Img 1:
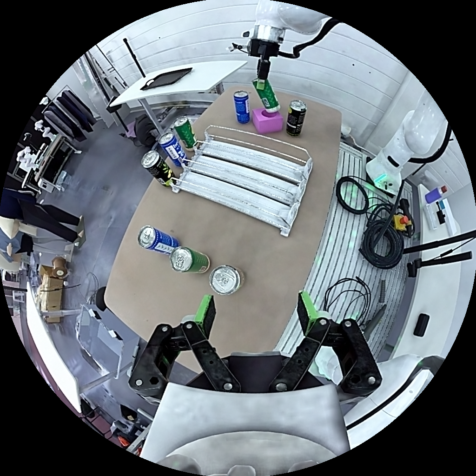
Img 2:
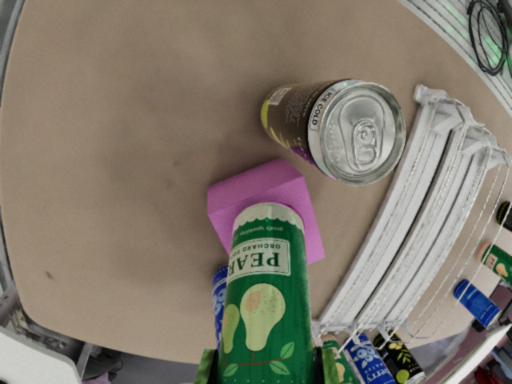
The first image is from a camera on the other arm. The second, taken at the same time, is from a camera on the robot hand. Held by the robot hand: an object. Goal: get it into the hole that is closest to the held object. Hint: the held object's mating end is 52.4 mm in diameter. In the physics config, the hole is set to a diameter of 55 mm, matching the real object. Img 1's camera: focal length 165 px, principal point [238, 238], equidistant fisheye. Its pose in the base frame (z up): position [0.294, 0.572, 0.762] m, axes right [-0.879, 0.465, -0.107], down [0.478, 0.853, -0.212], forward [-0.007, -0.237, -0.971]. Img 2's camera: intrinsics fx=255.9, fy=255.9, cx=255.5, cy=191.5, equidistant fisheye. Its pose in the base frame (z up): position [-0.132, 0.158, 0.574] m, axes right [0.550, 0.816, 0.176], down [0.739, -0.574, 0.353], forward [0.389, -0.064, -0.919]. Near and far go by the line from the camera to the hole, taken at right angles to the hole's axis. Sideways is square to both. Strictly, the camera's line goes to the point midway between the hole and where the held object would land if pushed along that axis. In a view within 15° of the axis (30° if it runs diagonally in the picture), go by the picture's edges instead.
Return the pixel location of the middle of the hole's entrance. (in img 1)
[269, 113]
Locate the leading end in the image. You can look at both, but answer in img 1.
[273, 110]
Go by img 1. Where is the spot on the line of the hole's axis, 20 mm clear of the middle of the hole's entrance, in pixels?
[269, 109]
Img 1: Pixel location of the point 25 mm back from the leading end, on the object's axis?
[271, 104]
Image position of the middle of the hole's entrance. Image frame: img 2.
[273, 232]
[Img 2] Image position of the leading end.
[268, 222]
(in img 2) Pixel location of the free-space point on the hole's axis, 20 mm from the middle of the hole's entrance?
[279, 245]
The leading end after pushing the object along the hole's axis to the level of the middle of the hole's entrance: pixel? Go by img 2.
[265, 215]
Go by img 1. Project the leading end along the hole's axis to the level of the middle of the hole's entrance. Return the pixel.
[273, 112]
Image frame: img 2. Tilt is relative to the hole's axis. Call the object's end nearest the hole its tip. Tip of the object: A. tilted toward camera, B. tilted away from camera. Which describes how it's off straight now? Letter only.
A
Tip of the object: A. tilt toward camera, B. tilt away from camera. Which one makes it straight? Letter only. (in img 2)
B
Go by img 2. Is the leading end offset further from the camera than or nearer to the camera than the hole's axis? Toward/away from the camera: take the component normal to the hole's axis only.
Nearer
